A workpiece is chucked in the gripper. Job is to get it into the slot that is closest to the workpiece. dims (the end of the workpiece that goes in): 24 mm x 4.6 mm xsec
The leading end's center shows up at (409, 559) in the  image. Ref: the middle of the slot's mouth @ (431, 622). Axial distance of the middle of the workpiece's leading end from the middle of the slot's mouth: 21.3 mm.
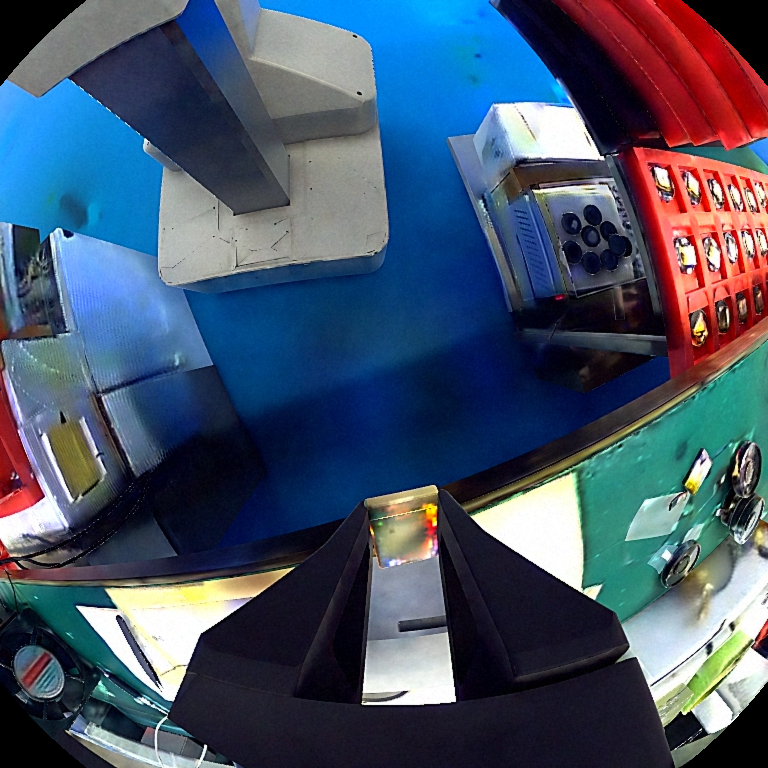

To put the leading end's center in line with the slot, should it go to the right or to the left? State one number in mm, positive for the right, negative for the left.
4.9
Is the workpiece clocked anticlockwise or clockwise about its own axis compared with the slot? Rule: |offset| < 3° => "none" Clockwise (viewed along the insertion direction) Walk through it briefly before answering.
Across its leading end, its midline runs from (378, 565) to (440, 552)
Matched to the slot, that would run from (378, 562) to (441, 555)
So it's rolled about 8° anticlockwise
Final answer: anticlockwise
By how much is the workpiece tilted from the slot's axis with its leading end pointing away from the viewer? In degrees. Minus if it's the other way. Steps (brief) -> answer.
If it were straight, the workpiece would be seen about 51° from end-on
It's seen about 39° from end-on
Its rear end leans 51 - 39 = 12° toward the viewer, so its leading end points away from the viewer
Final answer: 12
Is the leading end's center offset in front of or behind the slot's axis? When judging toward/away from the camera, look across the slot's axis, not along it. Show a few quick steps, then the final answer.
Leading end at (409, 559), slot at (431, 622)
Gap along the axis ≈ 21.3 mm
Pushed straight in, it lands at (415, 596)
Its miss has a component of 28.2 px away from the viewer
Scale that way ≈ 1.76 px/mm
Offset = 28.2 / 1.76 = 16.0 mm
Final answer: behind
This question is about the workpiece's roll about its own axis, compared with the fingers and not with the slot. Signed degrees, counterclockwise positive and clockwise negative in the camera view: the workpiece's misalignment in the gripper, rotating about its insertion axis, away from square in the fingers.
11°
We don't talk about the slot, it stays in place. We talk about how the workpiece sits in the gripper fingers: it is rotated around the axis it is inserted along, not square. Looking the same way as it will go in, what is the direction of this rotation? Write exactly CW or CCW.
CCW
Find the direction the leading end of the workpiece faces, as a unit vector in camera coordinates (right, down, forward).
[0.13, 0.92, 0.36]
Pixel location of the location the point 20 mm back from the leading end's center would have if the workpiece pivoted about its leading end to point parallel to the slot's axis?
(403, 516)
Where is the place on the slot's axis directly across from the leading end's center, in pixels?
(427, 585)
